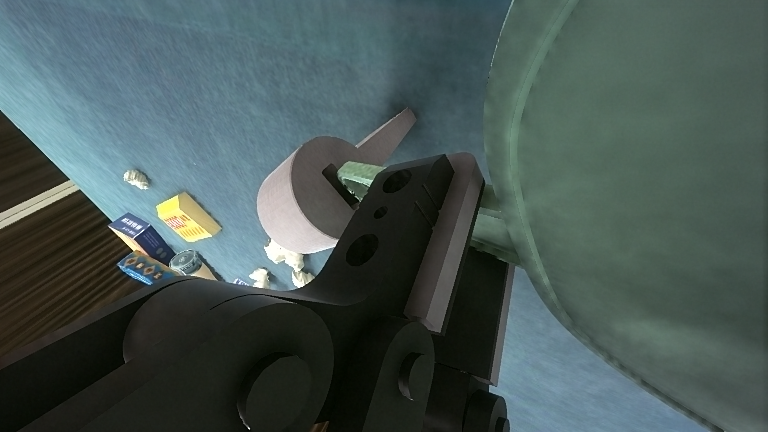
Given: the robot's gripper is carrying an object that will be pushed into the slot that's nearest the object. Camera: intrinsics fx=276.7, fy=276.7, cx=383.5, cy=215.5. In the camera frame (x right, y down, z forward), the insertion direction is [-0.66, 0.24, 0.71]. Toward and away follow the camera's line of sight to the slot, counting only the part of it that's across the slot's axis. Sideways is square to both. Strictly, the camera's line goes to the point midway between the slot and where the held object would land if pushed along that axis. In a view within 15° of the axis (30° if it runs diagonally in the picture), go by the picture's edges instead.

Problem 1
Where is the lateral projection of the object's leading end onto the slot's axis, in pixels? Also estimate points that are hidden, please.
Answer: (347, 184)

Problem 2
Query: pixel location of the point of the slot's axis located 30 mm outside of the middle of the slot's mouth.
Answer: (388, 161)

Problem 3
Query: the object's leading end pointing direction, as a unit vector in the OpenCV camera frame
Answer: [-0.59, -0.24, 0.77]

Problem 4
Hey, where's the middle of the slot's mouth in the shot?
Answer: (343, 187)

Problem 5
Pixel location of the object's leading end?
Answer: (347, 180)

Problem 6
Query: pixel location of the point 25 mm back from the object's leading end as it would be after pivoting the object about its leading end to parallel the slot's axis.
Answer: (386, 159)

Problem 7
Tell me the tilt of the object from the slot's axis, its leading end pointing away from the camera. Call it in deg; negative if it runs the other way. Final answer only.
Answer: 19

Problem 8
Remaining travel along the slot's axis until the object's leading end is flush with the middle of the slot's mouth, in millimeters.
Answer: 3.7 mm

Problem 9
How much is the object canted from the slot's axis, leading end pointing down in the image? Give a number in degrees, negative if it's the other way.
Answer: -21

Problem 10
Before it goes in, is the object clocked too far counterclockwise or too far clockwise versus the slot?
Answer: counterclockwise

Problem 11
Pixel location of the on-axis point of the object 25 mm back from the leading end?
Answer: (381, 191)

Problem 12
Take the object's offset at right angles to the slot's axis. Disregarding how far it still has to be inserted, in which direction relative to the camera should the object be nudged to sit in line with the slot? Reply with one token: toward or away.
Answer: toward

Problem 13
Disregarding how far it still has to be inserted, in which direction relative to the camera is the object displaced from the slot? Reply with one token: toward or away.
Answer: away
